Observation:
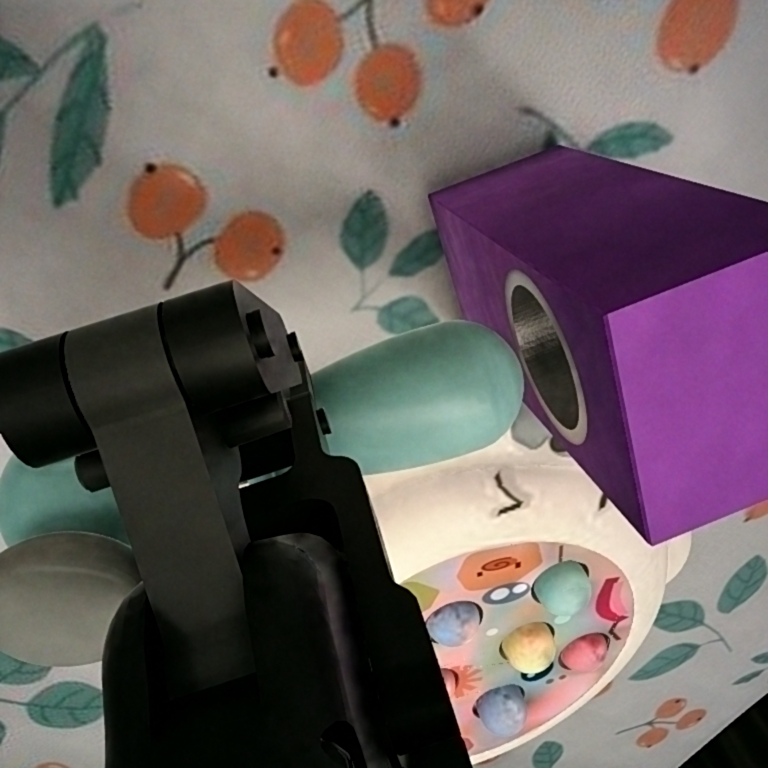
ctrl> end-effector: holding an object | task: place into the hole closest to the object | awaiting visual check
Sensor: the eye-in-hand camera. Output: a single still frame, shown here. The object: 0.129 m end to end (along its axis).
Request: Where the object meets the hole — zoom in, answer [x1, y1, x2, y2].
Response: [210, 110, 630, 530]
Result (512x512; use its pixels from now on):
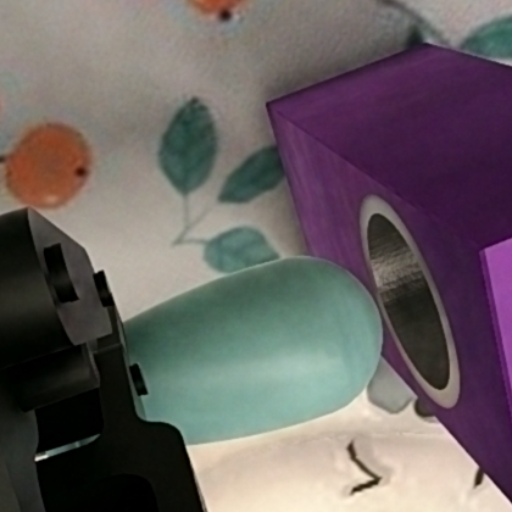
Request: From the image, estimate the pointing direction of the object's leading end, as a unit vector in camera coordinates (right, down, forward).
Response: [0.96, -0.29, 0.04]
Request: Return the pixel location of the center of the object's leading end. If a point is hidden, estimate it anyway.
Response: [377, 314]
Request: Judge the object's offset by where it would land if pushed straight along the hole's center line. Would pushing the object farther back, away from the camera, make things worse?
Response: No
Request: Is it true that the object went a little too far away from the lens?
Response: No
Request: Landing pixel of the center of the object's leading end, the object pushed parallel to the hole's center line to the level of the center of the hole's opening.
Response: [409, 302]
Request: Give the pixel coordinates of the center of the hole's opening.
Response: [406, 302]
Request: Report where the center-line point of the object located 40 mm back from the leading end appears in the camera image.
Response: [188, 371]
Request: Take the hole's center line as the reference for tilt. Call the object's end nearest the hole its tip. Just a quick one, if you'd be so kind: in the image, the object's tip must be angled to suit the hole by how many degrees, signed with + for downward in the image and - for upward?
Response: -5°
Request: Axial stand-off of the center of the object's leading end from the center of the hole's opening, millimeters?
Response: 6.9 mm
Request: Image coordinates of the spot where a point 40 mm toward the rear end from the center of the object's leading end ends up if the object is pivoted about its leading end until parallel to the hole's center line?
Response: [193, 387]
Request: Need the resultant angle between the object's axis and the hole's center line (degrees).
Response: 5 degrees
